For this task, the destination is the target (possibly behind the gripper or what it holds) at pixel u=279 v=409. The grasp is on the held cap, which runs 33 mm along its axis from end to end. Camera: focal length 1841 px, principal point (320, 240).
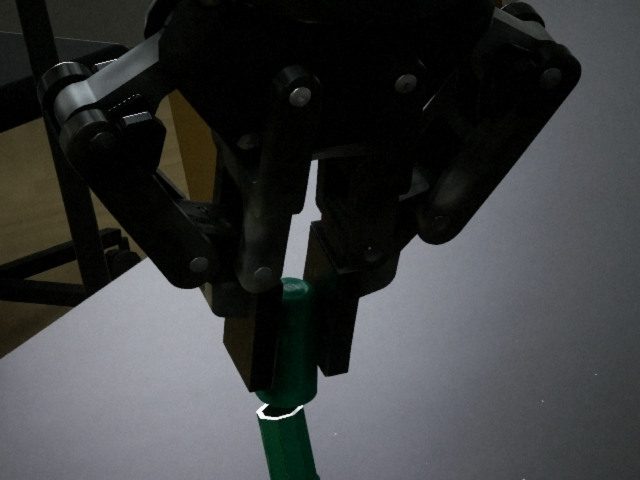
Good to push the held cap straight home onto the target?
Not yet. Tilt the held cap's top 11 degrees to the left and 13 degrees away from the viewer, pivoting on its leading end. Move the held cap 2.6 mm to the left. Then guide it straight on.
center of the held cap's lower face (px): (285, 389)
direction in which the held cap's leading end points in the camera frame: [-0.04, 0.85, 0.53]
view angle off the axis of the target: 65 degrees
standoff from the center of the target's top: 5.1 mm
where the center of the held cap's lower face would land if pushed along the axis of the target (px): (288, 406)
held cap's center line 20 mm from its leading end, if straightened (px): (271, 322)
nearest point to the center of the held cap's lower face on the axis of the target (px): (276, 392)
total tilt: 17 degrees
